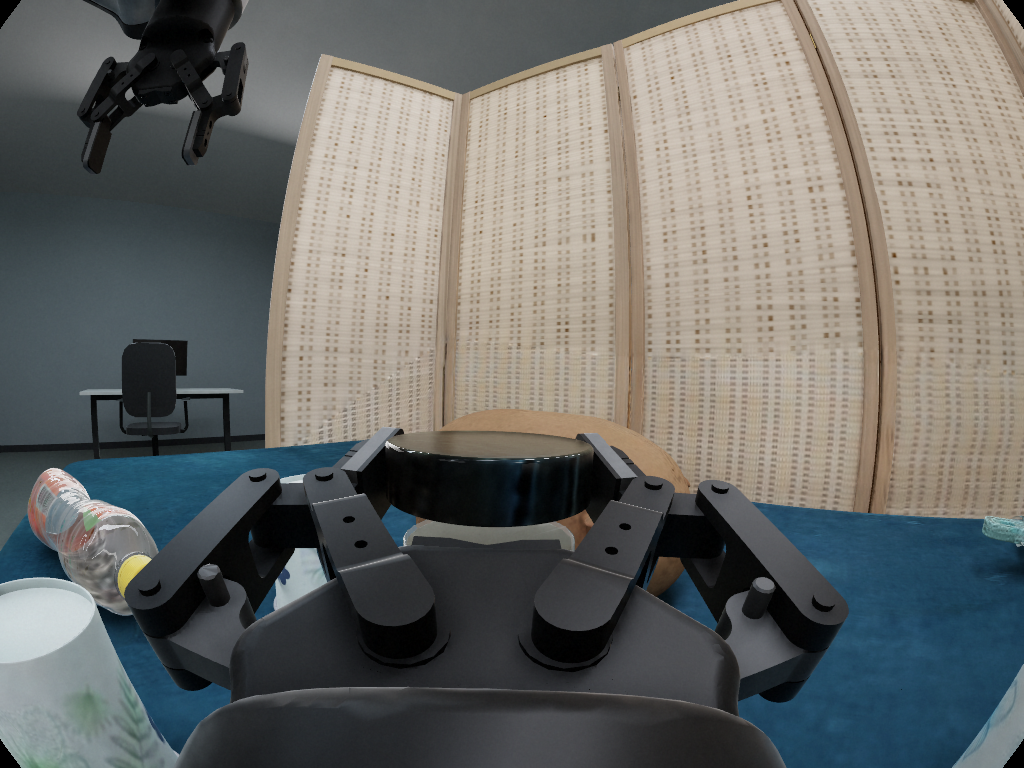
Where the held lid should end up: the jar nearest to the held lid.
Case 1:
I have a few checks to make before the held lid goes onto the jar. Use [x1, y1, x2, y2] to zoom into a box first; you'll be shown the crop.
[390, 390, 690, 690]
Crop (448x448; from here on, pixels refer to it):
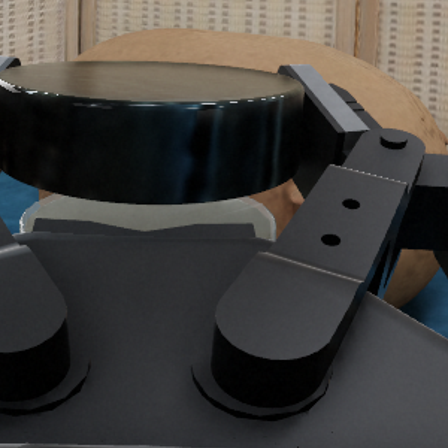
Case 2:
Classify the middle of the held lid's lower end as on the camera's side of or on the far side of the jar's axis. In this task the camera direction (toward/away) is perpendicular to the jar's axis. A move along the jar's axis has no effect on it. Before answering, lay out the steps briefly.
Leading end at (146, 156), jar at (147, 217)
Gap along the axis ≈ 15.6 mm
Pushed straight on, it lands at (146, 224)
Its miss has a component of 6.7 px towards the camera
Scale that way ≈ 1.61 px/mm
Offset = 6.7 / 1.61 = 4.2 mm
So: Camera's side
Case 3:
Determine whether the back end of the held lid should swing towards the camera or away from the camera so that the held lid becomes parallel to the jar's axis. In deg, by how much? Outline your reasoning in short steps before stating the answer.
Leading end at (146, 156)
10 mm back along its center line: (148, 111)
If it were straight, that would be at (146, 111)
The difference has a component of 0.2 px away from the camera
At about 0.95 px/mm, that's 0.2 / 0.95 = 0.2 mm
Its back end leans asin(0.2 / 10) = 1° that way, so its leading end points towards the camera
So: 1° towards
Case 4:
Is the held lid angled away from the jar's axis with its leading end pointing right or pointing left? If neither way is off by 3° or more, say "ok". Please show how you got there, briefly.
Leading end at (146, 156)
10 mm back along its center line: (148, 111)
If it were straight, that would be at (146, 111)
The difference has a component of 1.0 px right
At about 4.74 px/mm, that's 1.0 / 4.74 = 0.2 mm
Its back end leans asin(0.2 / 10) = 1° that way, so its leading end points left
So: ok
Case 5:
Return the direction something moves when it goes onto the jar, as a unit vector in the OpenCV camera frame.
[-0.01, 1.00, 0.01]
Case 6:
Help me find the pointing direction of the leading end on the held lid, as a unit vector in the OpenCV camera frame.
[-0.03, 1.00, 0.00]
